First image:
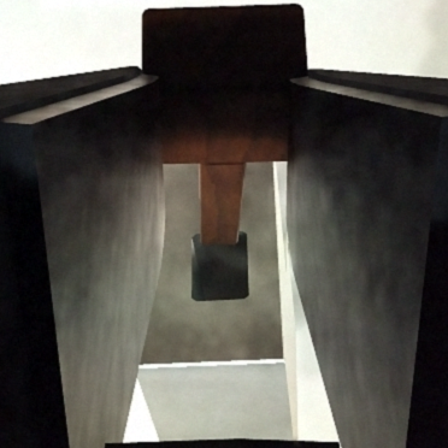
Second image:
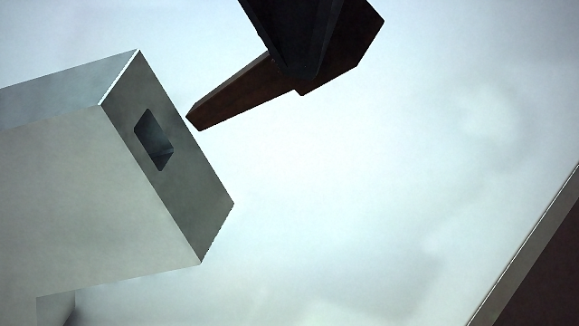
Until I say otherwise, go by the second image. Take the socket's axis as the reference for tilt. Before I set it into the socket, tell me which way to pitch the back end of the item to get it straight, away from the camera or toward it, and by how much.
Away from the camera by 12.7°
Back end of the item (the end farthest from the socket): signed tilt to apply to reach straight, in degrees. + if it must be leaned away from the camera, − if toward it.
12.7°
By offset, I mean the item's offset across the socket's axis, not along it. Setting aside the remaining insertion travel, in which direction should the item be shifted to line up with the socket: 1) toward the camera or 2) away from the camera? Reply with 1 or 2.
2
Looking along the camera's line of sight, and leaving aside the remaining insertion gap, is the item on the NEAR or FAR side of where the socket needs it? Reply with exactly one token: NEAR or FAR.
NEAR
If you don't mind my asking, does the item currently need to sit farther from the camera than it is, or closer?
farther
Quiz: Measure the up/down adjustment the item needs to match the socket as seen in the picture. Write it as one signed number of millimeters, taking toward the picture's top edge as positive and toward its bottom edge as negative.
-2.7 mm
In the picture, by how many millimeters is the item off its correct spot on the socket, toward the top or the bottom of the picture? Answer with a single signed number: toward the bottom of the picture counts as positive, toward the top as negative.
-2.7 mm
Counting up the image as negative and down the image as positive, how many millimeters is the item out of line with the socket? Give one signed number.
-2.7 mm
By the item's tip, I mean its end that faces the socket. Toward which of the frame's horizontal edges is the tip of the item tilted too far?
Toward the bottom edge
